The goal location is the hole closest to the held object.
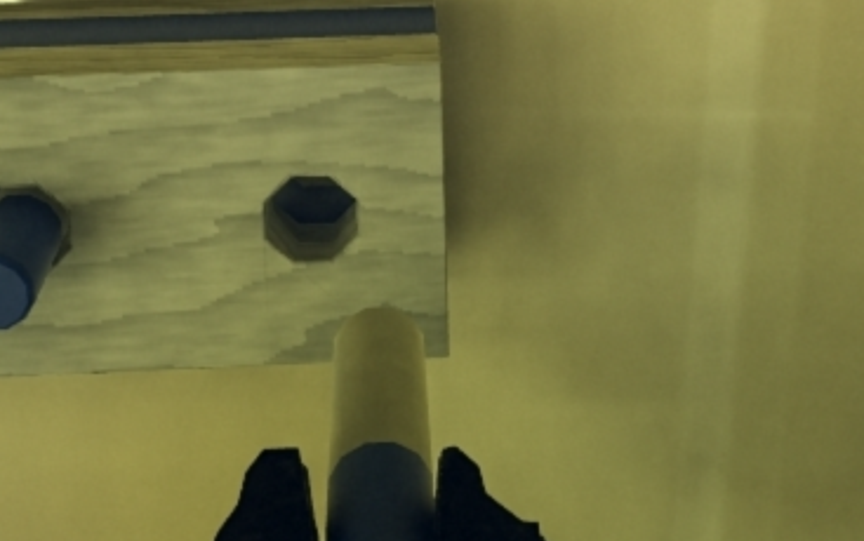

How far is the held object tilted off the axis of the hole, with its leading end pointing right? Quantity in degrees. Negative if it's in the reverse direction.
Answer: 0

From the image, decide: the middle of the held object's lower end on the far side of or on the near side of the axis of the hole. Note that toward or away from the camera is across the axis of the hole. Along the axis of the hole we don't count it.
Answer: far side

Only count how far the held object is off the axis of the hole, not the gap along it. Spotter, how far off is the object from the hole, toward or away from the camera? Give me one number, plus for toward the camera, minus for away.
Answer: -1.6 mm

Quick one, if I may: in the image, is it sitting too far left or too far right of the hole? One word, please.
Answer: right

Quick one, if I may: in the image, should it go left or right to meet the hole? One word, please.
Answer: left
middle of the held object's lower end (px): (379, 346)
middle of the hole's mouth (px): (311, 219)
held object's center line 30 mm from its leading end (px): (381, 508)
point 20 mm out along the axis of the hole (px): (304, 295)
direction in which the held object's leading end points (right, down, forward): [-0.07, -0.29, 0.95]
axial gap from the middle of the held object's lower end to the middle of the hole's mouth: 27.8 mm
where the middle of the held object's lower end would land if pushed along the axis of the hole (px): (379, 235)
